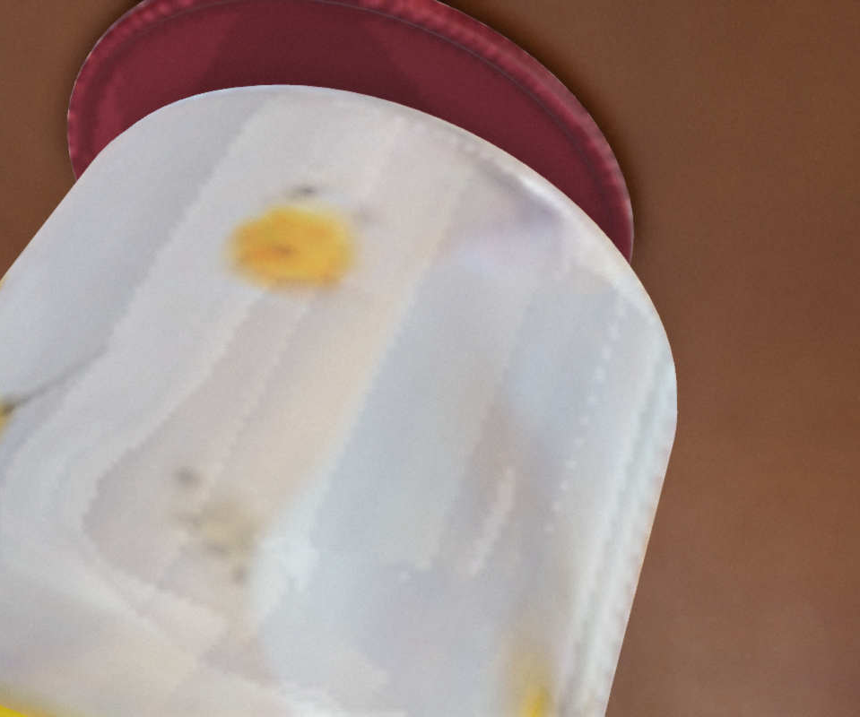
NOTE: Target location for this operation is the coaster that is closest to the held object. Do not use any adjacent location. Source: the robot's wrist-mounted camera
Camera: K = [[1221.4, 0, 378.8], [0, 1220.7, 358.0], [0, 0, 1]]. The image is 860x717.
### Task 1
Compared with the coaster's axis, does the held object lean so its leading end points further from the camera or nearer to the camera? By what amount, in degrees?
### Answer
Further, 3°

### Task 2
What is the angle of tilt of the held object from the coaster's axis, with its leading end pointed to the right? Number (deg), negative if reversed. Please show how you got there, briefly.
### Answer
Leading end at (370, 330)
50 mm back along its center line: (227, 625)
If it were straight, that would be at (268, 650)
The difference has a component of 46.7 px to the left
At about 8.33 px/mm, that's 46.7 / 8.33 = 5.6 mm
Its rear end leans asin(5.6 / 50) = 6° that way, so its leading end points to the right
Final answer: 6

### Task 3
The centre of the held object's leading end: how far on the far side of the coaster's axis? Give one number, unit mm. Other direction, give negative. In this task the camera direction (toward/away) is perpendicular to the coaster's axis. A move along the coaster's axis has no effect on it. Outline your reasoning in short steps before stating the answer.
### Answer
Leading end at (370, 330), coaster at (340, 224)
Gap along the axis ≈ 20.3 mm
Pushed straight on, it lands at (403, 227)
Its miss has a component of 17.9 px nearer to the camera
Scale that way ≈ 4.18 px/mm
Offset = 17.9 / 4.18 = 4.3 mm
Final answer: -4.3

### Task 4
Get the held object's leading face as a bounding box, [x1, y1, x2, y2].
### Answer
[100, 78, 669, 513]

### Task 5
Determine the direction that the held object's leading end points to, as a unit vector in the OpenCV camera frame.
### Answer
[0.34, -0.72, 0.61]
